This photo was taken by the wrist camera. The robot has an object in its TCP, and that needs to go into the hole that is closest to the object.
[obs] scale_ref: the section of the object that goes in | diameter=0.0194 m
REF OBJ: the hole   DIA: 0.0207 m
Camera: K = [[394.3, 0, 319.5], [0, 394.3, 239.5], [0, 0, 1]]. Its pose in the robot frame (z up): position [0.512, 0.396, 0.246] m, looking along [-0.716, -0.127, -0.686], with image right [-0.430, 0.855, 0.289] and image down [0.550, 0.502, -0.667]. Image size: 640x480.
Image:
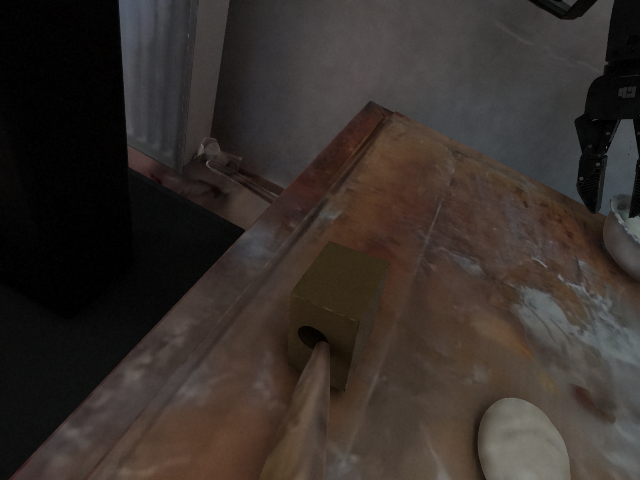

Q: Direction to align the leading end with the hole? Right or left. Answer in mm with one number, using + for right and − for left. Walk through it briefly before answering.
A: Leading end at (323, 344), hole at (312, 338)
Gap along the axis ≈ 0.4 mm
Pushed straight in, it lands at (323, 343)
Its miss has a component of 11.9 px right
Scale that way ≈ 1.68 px/mm
Offset = 11.9 / 1.68 = 7.1 mm
Answer: -7.1
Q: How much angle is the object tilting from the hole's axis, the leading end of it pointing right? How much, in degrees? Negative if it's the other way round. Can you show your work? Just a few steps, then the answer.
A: Leading end at (323, 344)
50 mm back along its center line: (306, 418)
If it were straight, that would be at (281, 417)
The difference has a component of 21.2 px right
At about 2.05 px/mm, that's 21.2 / 2.05 = 10.3 mm
Its rear end leans asin(10.3 / 50) = 12° that way, so its leading end points left
Answer: -12
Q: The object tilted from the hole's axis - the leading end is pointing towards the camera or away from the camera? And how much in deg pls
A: 12° away
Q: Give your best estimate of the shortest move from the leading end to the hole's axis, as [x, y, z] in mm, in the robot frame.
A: [0.0, -7.1, -1.6]
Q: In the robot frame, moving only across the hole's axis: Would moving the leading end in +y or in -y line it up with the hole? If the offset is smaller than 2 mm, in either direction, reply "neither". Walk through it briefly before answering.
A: Move right ≈ -7.1 mm, along [0.00, 1.00, 0.00]
Move away from the camera ≈ 1.6 mm, along [0.00, 0.00, -1.00]
y: -7.1 × 1.0 + 1.6 × 0.0 = -7.1 mm
Answer: -y
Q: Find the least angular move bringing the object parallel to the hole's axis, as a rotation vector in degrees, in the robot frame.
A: [0, 12, -12]
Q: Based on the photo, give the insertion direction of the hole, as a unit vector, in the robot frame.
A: [-1.00, 0.00, 0.00]
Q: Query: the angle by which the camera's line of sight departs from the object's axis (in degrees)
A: 46
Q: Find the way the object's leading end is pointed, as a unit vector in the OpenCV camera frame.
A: [0.18, -0.50, 0.85]
